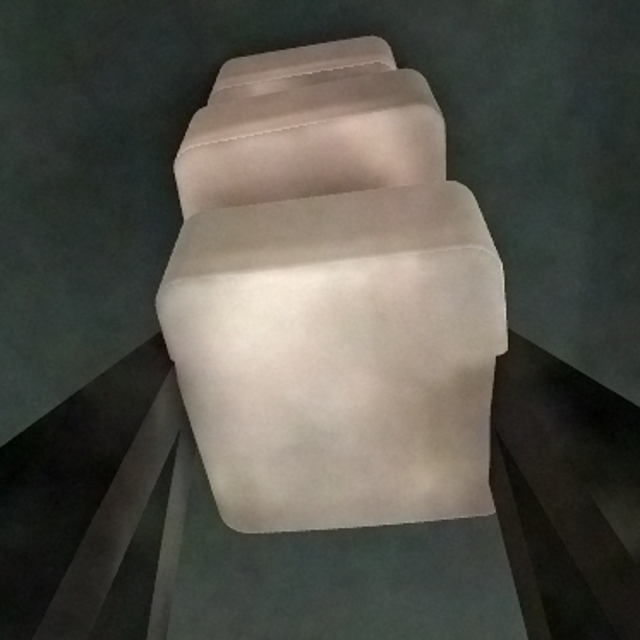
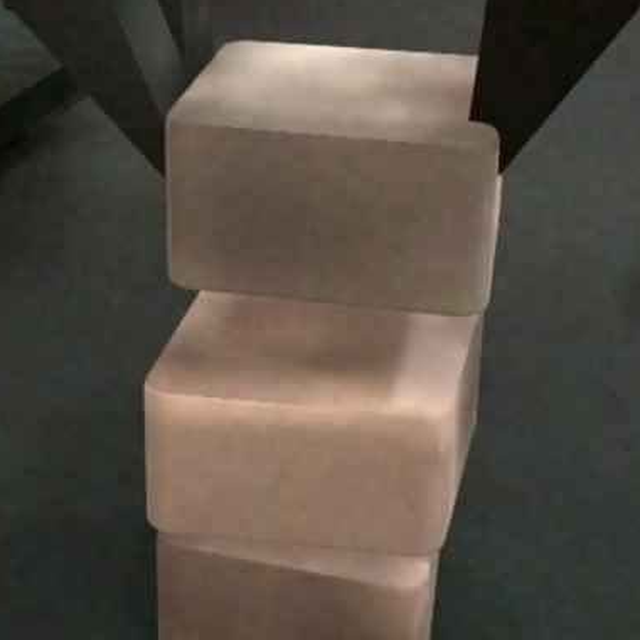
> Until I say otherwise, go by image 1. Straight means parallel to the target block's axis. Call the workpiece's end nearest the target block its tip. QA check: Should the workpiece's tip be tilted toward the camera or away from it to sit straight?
The tip should be tilted 2° toward the camera.

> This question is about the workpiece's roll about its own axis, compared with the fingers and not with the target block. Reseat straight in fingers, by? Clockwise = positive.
+7°

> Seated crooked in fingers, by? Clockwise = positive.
-7°

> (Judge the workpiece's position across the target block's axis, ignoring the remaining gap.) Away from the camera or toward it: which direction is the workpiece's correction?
Toward the camera.

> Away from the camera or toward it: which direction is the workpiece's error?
Away from the camera.

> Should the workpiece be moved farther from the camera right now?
No

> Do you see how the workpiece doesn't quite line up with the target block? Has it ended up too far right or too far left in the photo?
It's ended up too far right.
